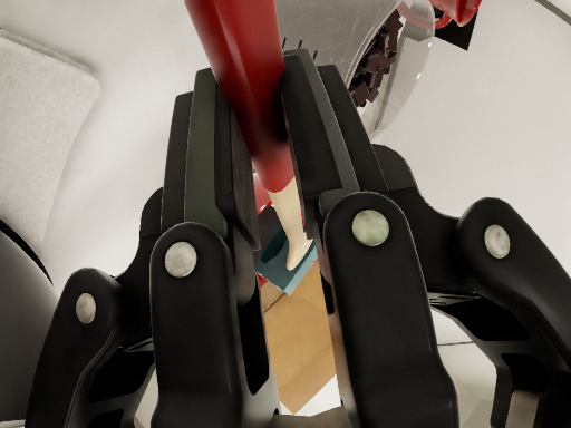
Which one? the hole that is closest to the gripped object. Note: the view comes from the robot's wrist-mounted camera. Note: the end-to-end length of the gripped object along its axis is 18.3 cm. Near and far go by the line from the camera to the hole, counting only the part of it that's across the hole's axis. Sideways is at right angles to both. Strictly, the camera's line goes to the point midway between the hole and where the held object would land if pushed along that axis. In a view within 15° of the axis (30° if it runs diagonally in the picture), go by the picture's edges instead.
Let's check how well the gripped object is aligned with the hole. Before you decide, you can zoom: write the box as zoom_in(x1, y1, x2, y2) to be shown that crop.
zoom_in(210, 190, 350, 330)
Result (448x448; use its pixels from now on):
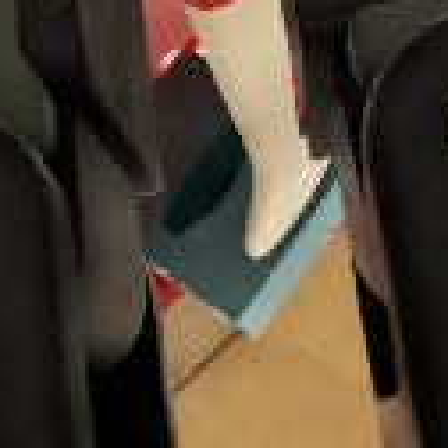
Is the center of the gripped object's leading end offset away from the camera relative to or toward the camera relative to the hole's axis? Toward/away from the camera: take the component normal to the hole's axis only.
Toward
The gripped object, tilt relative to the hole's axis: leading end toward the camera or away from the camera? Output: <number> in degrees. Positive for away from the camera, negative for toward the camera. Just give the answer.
1.2
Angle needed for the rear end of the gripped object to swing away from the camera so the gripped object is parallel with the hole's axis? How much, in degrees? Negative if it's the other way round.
1.2
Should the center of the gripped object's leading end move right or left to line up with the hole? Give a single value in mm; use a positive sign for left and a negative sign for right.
15.7
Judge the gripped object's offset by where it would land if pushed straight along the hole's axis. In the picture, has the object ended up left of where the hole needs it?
No
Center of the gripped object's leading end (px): (292, 213)
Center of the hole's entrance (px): (209, 180)
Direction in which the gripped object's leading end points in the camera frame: [0.11, 0.37, 0.92]
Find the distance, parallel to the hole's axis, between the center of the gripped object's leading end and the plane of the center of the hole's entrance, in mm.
Hard to tell at this size: about 0 to 23 mm. A closer look would settle it.
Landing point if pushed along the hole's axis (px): (296, 229)
